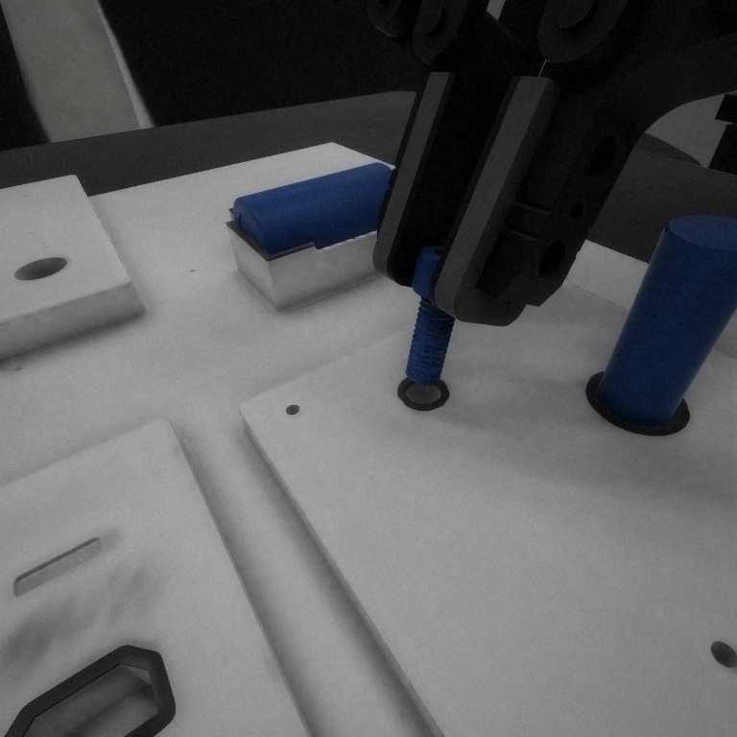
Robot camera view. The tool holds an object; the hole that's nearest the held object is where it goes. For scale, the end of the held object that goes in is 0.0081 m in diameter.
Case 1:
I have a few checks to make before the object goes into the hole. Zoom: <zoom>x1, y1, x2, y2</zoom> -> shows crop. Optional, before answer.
<zoom>350, 300, 510, 460</zoom>
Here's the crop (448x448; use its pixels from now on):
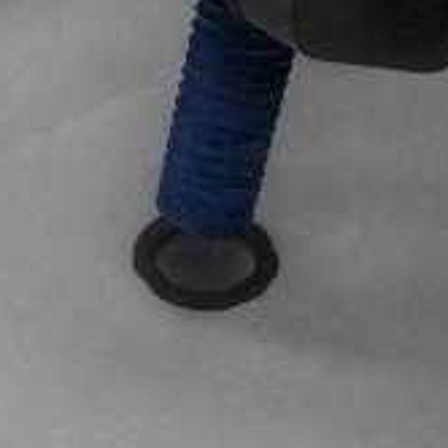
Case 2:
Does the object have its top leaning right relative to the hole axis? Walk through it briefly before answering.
Bottom at [202, 213]
10 mm back along its center line: [227, 104]
If it were straight, that would be at [207, 117]
The difference has a component of 19.6 px right
At about 13.08 px/mm, that's 19.6 / 13.08 = 1.5 mm
Its top leans asin(1.5 / 10) = 9° that way, so its bottom points left
Answer: Yes
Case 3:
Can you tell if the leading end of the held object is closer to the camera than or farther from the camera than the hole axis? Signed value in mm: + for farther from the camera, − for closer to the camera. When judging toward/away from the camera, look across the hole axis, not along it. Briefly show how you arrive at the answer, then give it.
Bottom at [202, 213], hole at [205, 256]
Gap along the axis ≈ 7.5 mm
Pushed straight in, it lands at [199, 278]
Its miss has a component of 22.8 px closer to the camera
Scale that way ≈ 8.12 px/mm
Offset = 22.8 / 8.12 = 2.8 mm
Answer: -2.8
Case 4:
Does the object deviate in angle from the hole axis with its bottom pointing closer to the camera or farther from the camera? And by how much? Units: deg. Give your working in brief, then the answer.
If it were straight, the object would be seen about 48° from end-on
It's seen about 60° from end-on
Its top leans 60 - 48 = 12° farther from the camera, so its bottom points closer to the camera
Answer: Closer, 12 degrees
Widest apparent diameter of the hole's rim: 101 px
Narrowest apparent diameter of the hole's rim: 70 px
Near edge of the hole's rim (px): [203, 292]
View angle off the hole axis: 46 degrees
